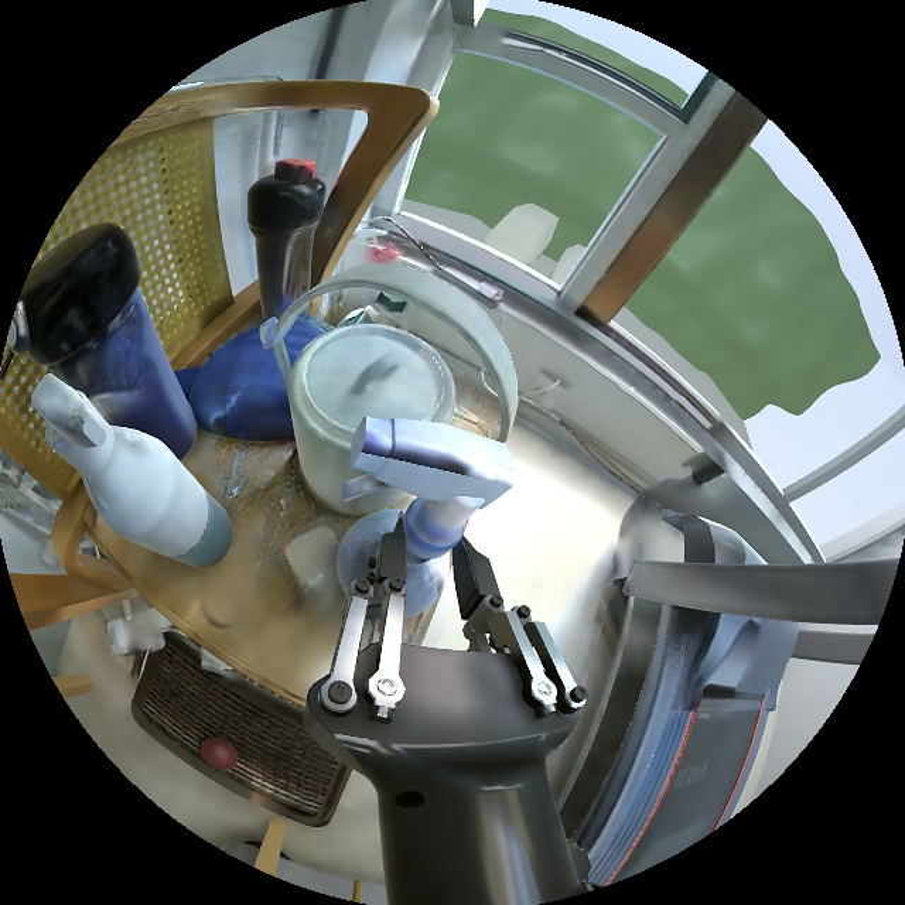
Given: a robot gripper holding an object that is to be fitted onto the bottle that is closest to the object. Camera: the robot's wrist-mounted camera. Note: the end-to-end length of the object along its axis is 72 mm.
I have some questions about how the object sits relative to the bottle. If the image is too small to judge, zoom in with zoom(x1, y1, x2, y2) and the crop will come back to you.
zoom(370, 430, 530, 590)
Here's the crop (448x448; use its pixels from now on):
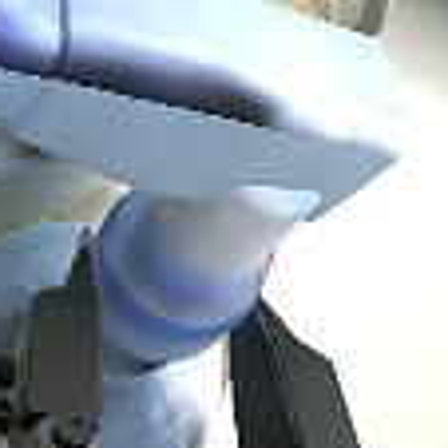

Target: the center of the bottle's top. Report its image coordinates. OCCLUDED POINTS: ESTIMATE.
(125, 315)

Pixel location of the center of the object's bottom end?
(157, 286)

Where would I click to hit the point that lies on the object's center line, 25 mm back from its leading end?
(205, 229)

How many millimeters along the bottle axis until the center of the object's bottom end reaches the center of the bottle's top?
Can't tell exactly at this size: probably 0 to 13 mm. A closer look would settle it.

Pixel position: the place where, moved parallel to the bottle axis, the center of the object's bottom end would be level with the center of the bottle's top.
(151, 292)

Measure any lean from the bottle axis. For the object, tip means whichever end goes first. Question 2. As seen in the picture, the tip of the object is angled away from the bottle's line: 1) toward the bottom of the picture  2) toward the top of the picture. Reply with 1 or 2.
1

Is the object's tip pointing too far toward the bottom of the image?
Yes

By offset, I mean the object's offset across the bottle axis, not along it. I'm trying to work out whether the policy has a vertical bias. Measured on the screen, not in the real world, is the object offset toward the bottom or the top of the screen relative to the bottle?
Top

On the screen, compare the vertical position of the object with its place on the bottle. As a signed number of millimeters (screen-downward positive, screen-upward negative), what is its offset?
-5.3 mm

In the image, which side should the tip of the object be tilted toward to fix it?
Right

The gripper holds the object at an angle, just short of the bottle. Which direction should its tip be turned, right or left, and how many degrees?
Right, 5.8 degrees

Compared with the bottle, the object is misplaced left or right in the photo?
Right
